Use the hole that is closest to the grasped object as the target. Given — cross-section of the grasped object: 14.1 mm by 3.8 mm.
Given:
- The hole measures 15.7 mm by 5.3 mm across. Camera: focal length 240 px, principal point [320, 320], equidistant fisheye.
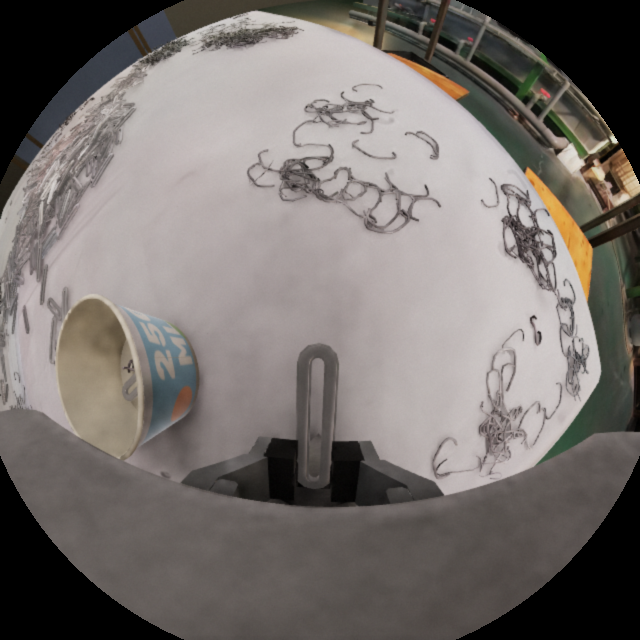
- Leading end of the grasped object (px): [313, 487]
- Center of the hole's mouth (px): [313, 484]
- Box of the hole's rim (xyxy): [293, 480, 332, 489]
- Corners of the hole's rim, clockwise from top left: [295, 480], [332, 482], [332, 489], [293, 486]
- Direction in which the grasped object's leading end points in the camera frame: [-0.04, 1.00, 0.01]
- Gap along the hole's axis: 0 mm
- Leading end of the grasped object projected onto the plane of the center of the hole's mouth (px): [313, 488]
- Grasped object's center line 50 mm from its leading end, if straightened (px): [318, 369]
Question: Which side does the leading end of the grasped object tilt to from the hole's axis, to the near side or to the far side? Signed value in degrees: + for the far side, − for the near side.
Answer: 6.5
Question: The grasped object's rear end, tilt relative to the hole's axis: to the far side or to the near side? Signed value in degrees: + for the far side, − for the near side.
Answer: -6.5
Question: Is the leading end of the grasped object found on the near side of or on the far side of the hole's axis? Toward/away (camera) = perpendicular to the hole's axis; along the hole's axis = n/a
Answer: Near side
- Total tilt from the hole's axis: 6.5°
